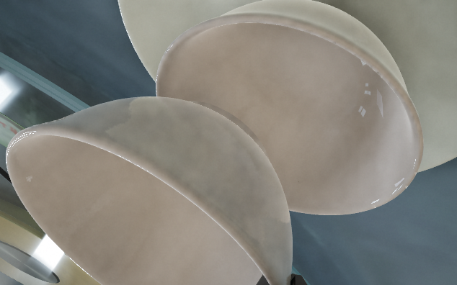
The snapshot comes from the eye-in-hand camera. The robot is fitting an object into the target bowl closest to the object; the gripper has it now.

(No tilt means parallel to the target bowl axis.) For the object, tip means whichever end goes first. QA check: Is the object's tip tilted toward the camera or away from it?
The tip is tilted 2° away from the camera.

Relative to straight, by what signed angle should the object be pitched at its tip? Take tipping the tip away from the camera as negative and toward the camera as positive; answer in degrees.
+2°

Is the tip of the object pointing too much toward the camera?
No

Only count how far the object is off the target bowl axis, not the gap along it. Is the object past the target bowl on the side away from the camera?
Yes

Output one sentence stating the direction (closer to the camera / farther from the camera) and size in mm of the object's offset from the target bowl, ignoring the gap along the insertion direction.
The object is 9.7 mm farther from the camera.

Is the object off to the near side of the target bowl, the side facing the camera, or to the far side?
far

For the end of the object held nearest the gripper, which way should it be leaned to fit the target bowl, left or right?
right

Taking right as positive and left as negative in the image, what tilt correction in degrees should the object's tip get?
-6°

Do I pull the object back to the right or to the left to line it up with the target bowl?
right

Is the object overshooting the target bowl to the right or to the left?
left

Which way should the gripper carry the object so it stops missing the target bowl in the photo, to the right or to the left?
It should carry it to the right.
